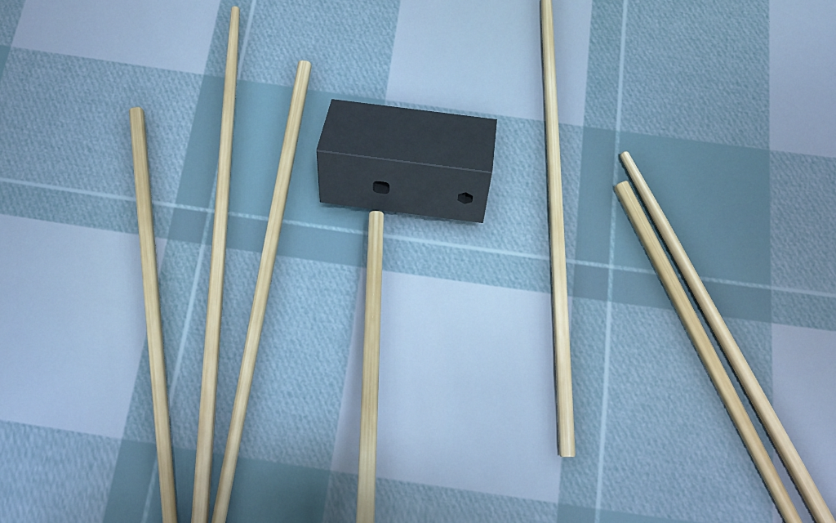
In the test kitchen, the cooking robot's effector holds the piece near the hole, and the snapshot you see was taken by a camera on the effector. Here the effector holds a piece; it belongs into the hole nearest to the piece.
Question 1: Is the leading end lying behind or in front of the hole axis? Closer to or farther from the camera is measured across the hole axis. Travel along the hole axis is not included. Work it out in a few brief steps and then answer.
Leading end at (376,215), hole at (381,187)
Gap along the axis ≈ 7.6 mm
Pushed straight in, it lands at (379,199)
Its miss has a component of 12.3 px away from the viewer
Scale that way ≈ 1.94 px/mm
Offset = 12.3 / 1.94 = 6.3 mm
Answer: behind

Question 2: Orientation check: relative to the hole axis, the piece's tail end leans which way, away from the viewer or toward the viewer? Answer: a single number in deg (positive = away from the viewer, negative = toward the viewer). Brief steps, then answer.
If it were straight, the piece would be seen about 48° from end-on
It's seen about 47° from end-on
Its tail end leans 48 - 47 = 1° toward the viewer, so its leading end points away from the viewer
Answer: -1
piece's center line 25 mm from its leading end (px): (374,270)
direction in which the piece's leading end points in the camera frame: [-0.01, -0.77, 0.63]
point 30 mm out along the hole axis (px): (367,252)
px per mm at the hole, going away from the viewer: 2.0
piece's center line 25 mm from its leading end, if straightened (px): (364,270)
